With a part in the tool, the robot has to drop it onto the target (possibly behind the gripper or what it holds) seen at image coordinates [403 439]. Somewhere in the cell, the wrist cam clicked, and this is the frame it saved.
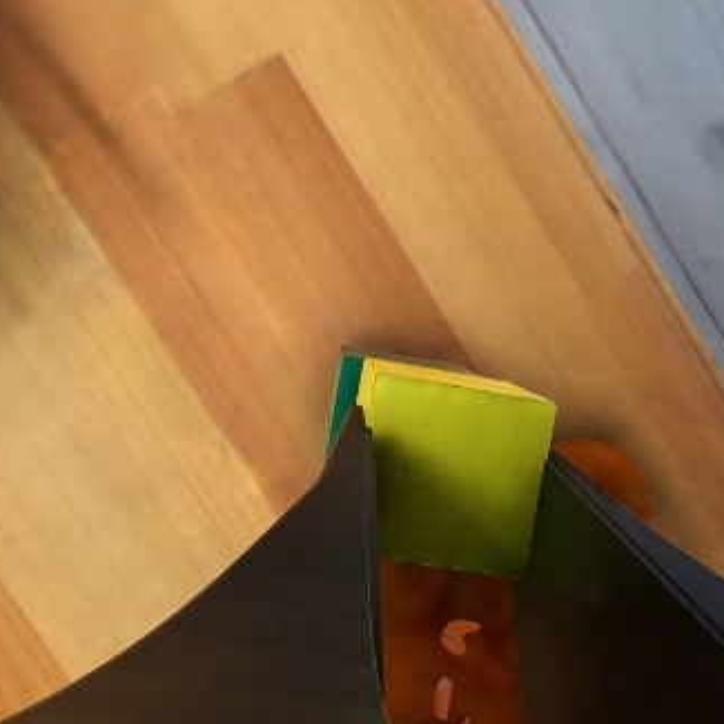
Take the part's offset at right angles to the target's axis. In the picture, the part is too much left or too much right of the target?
Too much right

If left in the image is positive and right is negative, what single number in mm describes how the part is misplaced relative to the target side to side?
-4 mm
